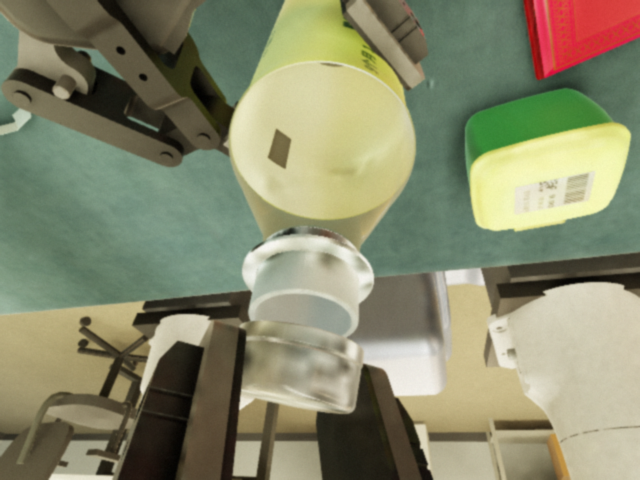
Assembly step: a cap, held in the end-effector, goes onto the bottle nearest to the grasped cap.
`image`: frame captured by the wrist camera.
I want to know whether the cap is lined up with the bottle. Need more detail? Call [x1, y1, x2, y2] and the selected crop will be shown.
[180, 260, 400, 480]
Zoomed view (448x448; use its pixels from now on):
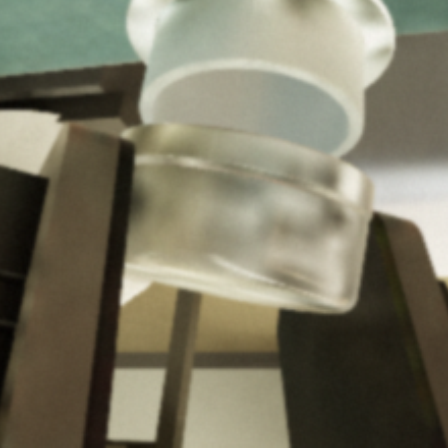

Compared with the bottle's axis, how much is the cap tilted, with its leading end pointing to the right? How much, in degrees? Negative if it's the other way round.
6

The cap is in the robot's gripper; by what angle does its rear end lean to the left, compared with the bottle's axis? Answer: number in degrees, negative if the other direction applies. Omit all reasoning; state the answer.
6

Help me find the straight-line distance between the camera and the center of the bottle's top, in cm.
8.4 cm

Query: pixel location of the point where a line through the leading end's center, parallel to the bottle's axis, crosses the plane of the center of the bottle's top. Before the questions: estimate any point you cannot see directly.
[249, 132]

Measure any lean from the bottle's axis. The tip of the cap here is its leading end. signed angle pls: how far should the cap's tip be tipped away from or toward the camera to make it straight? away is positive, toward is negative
+12°

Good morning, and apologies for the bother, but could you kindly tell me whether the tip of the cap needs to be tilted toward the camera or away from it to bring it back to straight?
Away

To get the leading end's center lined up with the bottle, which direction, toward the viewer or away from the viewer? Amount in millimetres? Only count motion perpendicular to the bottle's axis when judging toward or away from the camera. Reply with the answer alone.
toward, 1.8 mm

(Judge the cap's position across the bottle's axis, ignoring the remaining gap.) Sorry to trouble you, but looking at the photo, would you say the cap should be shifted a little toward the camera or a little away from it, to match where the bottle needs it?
toward

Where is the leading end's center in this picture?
[246, 165]

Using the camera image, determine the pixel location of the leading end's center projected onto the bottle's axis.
[247, 158]

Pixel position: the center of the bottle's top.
[250, 124]

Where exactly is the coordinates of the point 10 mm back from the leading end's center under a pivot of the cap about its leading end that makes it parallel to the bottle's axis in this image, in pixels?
[236, 259]

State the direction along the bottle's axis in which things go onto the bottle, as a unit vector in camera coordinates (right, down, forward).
[0.06, -0.76, 0.65]

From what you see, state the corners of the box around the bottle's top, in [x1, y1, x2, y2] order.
[138, 63, 363, 173]

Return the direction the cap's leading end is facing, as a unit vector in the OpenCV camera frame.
[0.18, -0.86, 0.48]

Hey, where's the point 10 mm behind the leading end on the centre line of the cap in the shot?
[226, 263]

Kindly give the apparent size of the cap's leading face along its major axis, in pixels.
260 px

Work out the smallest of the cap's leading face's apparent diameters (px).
60 px

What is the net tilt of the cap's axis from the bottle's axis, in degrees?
13°
